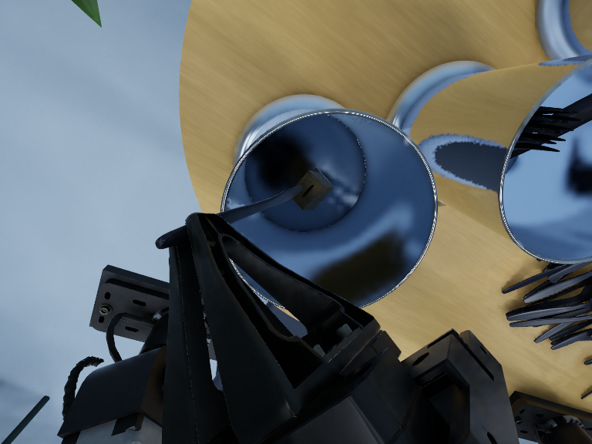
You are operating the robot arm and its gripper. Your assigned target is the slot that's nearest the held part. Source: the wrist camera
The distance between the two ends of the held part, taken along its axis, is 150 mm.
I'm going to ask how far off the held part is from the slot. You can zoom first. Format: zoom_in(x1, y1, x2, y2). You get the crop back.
zoom_in(260, 140, 360, 240)
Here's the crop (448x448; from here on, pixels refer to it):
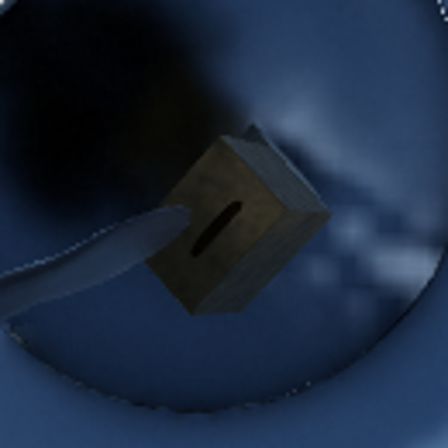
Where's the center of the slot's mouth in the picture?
[215, 228]
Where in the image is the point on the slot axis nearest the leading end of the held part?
[171, 224]
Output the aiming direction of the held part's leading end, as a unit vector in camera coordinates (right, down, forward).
[0.33, -0.21, 0.92]
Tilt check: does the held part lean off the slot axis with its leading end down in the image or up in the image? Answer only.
up
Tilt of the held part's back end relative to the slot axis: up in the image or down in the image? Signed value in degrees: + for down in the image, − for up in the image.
8
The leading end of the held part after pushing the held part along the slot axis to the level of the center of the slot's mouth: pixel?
[223, 230]
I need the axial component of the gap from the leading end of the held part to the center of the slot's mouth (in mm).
18.8 mm
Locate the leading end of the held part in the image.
[180, 227]
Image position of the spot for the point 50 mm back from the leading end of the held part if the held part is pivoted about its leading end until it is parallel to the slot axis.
[29, 216]
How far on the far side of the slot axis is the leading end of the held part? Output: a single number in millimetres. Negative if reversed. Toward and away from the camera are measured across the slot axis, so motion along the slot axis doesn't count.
-1.7
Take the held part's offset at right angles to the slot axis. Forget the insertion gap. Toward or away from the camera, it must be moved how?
Away from the camera
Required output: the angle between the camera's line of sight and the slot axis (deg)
25°
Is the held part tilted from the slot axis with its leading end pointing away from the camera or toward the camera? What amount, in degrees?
away, 8°
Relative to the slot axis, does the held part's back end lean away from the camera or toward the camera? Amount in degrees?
toward, 8°
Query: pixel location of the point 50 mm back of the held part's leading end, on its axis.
[71, 266]
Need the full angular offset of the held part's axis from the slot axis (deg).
11°
